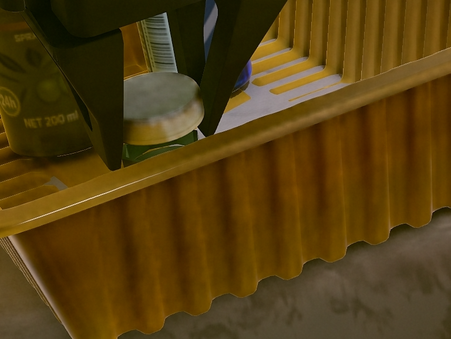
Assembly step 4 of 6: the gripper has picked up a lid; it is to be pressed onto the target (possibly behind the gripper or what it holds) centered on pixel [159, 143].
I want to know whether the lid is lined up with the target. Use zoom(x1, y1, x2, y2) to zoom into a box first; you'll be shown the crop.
zoom(80, 40, 240, 200)
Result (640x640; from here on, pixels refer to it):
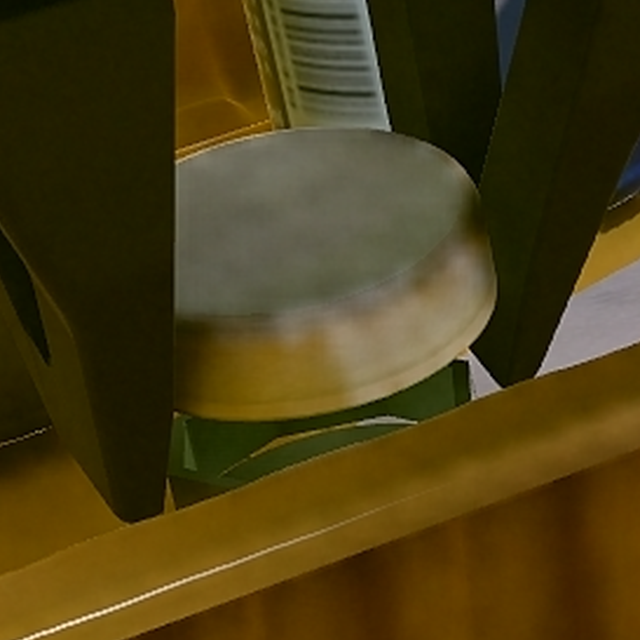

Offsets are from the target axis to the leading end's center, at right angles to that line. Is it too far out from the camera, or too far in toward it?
Too far in toward the camera, 2.2 mm.

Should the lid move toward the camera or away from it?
away

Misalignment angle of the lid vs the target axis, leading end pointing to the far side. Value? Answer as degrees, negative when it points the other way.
8

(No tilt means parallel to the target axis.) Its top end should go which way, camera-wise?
Away from the camera.

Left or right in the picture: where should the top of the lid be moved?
Left

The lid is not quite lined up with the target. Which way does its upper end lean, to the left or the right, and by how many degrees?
To the right, 3°

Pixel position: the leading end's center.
(300, 317)

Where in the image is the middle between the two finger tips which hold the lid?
(300, 410)

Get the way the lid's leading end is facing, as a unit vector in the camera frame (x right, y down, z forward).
[0.13, 0.84, 0.53]

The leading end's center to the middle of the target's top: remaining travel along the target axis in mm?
9.7 mm

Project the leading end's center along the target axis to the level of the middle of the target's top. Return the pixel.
(326, 424)

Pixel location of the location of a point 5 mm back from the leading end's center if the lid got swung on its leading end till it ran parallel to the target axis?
(287, 261)
